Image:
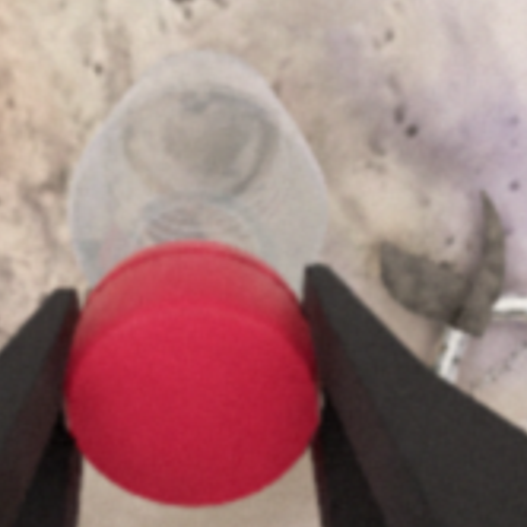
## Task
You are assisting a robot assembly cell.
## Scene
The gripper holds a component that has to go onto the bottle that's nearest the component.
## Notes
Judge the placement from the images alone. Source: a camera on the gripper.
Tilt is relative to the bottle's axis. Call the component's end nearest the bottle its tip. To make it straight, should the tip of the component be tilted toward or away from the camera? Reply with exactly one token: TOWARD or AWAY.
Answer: AWAY

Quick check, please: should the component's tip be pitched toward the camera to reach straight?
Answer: No

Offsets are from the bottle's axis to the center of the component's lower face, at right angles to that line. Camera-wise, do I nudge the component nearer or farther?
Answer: farther
